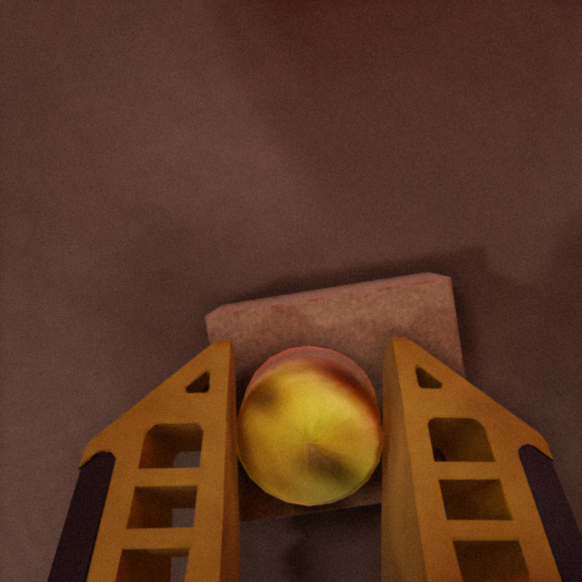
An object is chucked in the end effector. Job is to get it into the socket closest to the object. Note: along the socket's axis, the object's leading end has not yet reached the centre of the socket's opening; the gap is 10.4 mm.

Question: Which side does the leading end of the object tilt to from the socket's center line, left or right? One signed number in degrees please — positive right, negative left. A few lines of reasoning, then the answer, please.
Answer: Leading end at (310,409)
10 mm back along its center line: (309,428)
If it were straight, that would be at (310,421)
The difference has a component of 0.8 px left
At about 4.64 px/mm, that's 0.8 / 4.64 = 0.2 mm
Its tail end leans asin(0.2 / 10) = 1° that way, so its leading end points right
Answer: 1
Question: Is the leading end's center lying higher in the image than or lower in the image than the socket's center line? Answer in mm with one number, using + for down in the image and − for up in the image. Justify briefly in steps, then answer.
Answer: Leading end at (310,409), socket at (311,408)
Gap along the axis ≈ 10.4 mm
Pushed straight in, it lands at (310,397)
Its miss has a component of 10.7 px up in the image
Scale that way ≈ 3.95 px/mm
Offset = 10.7 / 3.95 = 2.7 mm
Answer: -2.7
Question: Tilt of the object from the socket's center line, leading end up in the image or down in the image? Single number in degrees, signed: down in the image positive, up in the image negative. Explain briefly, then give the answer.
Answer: Leading end at (310,409)
10 mm back along its center line: (309,428)
If it were straight, that would be at (310,421)
The difference has a component of 7.4 px down in the image
At about 4.55 px/mm, that's 7.4 / 4.55 = 1.6 mm
Its tail end leans asin(1.6 / 10) = 9° that way, so its leading end points up in the image
Answer: -9
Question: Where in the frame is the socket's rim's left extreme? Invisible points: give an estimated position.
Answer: (247,408)
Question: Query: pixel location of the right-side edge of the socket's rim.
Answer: (376,409)
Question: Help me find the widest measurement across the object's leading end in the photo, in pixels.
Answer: 132 px
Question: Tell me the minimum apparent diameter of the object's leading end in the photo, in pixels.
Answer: 122 px
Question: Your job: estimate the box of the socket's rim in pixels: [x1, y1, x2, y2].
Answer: [247, 344, 376, 471]
